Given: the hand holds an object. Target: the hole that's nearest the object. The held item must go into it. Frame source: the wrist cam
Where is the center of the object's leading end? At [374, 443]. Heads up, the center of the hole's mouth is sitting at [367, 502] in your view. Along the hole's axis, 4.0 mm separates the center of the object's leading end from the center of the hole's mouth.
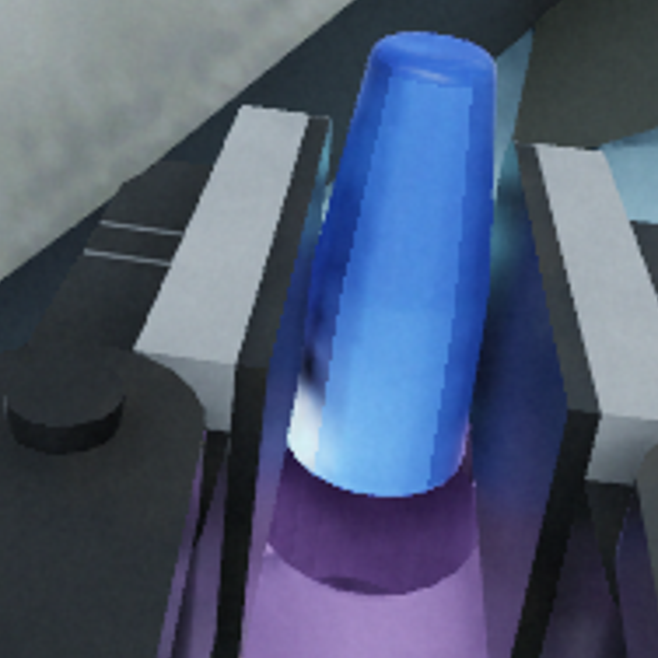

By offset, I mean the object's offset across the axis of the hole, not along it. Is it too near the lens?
No
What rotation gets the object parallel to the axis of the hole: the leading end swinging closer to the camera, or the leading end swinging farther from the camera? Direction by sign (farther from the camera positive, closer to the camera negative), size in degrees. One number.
+8.4
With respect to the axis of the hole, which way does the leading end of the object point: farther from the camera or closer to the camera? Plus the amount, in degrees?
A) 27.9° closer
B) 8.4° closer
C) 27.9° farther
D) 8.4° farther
B
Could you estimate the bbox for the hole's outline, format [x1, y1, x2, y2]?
[251, 421, 481, 596]
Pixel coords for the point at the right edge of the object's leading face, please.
[463, 458]
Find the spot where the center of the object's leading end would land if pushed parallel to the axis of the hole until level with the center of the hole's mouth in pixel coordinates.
[368, 478]
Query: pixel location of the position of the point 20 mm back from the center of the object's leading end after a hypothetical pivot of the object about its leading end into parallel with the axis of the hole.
[410, 241]
